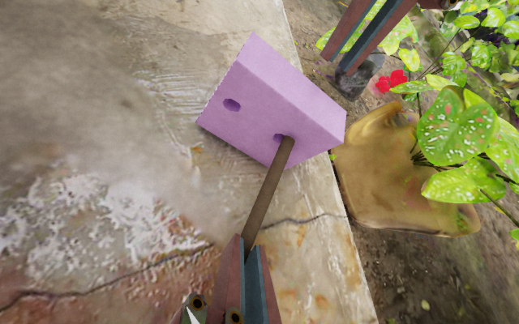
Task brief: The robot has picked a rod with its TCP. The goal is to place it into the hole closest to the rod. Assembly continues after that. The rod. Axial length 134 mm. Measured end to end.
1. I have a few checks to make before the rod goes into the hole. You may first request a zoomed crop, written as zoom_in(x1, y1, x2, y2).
zoom_in(240, 100, 340, 200)
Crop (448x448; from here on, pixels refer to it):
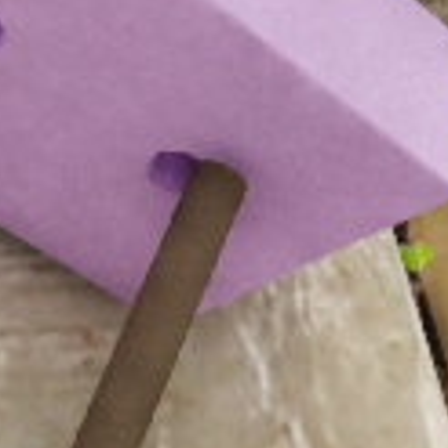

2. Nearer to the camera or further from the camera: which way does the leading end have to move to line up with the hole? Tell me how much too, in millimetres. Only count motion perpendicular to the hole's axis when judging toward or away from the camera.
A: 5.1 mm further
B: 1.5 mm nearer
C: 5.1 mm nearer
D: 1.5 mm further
A

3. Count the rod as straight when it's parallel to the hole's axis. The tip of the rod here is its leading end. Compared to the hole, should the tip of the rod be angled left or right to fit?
Left.

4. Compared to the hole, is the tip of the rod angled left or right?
Right.

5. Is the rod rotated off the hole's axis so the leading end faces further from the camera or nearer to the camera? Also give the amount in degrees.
7.8° nearer

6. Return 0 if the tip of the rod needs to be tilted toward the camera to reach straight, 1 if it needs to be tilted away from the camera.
1

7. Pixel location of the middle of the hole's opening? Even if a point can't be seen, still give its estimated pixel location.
(183, 175)

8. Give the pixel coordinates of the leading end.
(220, 176)

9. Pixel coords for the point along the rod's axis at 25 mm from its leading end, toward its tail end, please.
(179, 273)

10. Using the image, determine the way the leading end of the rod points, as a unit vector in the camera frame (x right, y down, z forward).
[0.39, -0.84, 0.38]

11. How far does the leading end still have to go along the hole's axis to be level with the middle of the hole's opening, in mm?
1.3 mm

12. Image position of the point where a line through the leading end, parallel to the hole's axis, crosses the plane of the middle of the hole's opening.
(222, 171)
